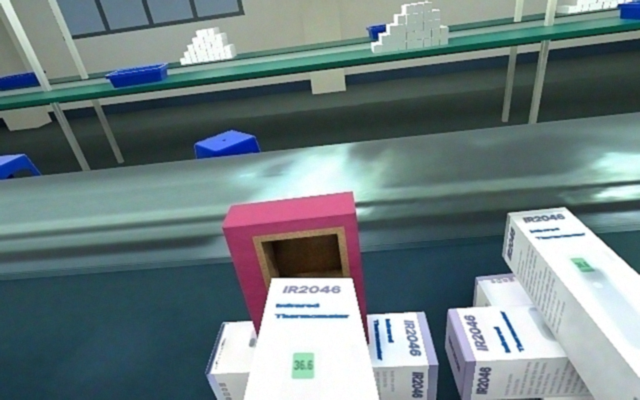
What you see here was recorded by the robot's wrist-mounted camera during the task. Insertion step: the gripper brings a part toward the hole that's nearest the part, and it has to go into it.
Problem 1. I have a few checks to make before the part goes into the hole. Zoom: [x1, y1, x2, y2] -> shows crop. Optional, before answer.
[170, 120, 450, 400]
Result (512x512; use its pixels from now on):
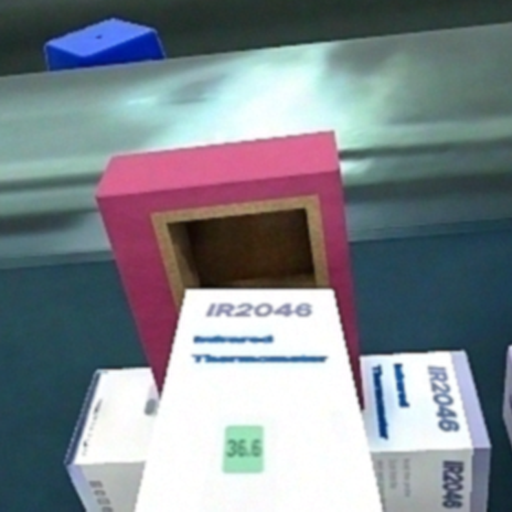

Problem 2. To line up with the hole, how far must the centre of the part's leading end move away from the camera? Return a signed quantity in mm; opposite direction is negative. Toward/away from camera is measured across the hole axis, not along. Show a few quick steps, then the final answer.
Leading end at (259, 352), hole at (246, 270)
Gap along the axis ≈ 25.4 mm
Pushed straight in, it lands at (261, 299)
Its miss has a component of 28.7 px farther from the camera
Scale that way ≈ 2.13 px/mm
Offset = 28.7 / 2.13 = 13.5 mm
Answer: -13.5

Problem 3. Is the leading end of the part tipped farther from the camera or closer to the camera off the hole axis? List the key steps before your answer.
If it were straight, the part would be seen about 47° from end-on
It's seen about 33° from end-on
Its tail end leans 47 - 33 = 14° closer to the camera, so its leading end points farther from the camera
Answer: Farther

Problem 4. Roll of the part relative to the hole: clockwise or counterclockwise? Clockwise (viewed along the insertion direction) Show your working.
Across its leading end, its midline runs from (188, 352) to (330, 352)
Matched to the hole, that would run from (189, 361) to (329, 342)
So it's rolled about 8° clockwise
Answer: Clockwise

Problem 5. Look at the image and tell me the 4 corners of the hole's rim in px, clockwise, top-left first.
(166, 222), (306, 207), (320, 313), (193, 325)

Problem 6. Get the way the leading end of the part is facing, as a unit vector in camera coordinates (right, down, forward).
[-0.02, -0.26, 0.96]

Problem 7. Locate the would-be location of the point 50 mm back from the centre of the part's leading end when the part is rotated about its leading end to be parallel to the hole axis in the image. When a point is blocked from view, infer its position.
(254, 495)

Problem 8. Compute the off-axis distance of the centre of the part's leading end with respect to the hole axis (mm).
14.6 mm

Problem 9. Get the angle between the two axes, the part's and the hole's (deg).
14°
